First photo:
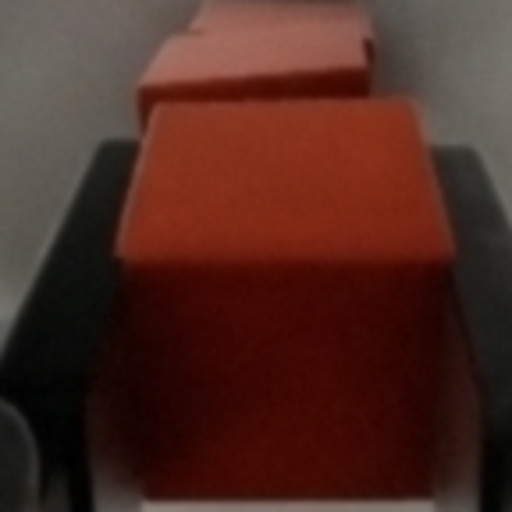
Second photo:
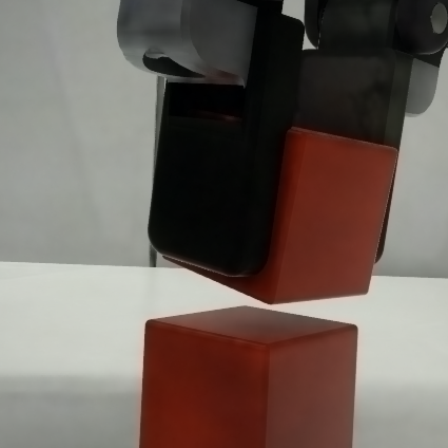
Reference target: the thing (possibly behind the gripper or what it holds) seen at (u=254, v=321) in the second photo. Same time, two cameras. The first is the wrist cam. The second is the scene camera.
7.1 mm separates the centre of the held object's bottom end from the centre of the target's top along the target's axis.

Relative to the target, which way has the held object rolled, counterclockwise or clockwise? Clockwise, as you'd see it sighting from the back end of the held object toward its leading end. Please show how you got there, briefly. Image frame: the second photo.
Across its leading end, its midline runs from [214, 257] to [323, 301]
Matched to the target, that would run from [211, 257] to [327, 300]
So it's rolled about 4° clockwise
Answer: Clockwise
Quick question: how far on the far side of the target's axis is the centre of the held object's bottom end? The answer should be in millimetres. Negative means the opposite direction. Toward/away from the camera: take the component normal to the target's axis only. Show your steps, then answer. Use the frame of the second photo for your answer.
The second photo: leading end at [265, 277], target at [254, 321]
The first photo: leading end at [287, 207], target at [262, 186]
Let g be the gap along the axis, d the offset away from the second photo's camera, and s the offset to the right in the second photo
s ≈ 1.6 mm
In the second photo it looks 7.4 mm out along the axis: 0.98 g + 0.18 d = 7.4
In the first photo it looks 1.8 mm out along the axis: 0.38 g - 0.72 d + 0.58 s = 1.8
Solving: g = 7.1 mm, d = 2.5 mm
Answer: +2.5
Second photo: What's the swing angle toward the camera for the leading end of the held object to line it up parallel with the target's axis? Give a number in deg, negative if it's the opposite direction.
+6
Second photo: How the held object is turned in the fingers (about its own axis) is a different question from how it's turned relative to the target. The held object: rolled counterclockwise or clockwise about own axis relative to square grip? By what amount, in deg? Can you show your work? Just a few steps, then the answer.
Across its leading end, its midline runs from [214, 257] to [323, 301]
Square in the fingers, that would run from [216, 256] to [321, 301]
So it's rolled about 2° counterclockwise
Answer: Counterclockwise, 2 degrees
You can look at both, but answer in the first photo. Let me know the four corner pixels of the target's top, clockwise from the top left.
[132, 86], [370, 65], [387, 283], [162, 299]
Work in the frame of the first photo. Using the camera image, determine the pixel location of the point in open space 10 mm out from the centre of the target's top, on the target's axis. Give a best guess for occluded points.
[257, 224]
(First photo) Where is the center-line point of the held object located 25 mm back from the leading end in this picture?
[286, 385]
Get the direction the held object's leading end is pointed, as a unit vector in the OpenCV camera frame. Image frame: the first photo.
[0.03, -0.41, 0.91]
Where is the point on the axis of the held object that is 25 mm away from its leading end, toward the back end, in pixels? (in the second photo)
[294, 131]
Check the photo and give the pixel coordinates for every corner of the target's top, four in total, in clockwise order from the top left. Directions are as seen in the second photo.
[142, 319], [244, 304], [361, 324], [266, 345]
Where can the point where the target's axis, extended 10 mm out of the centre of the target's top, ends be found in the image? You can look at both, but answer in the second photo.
[256, 261]
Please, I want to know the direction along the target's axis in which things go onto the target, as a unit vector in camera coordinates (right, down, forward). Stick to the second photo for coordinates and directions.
[-0.05, 1.00, 0.00]
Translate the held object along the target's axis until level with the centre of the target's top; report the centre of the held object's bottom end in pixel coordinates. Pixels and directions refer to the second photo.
[263, 319]
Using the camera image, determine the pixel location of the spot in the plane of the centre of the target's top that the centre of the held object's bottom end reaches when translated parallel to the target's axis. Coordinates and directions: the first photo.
[288, 181]
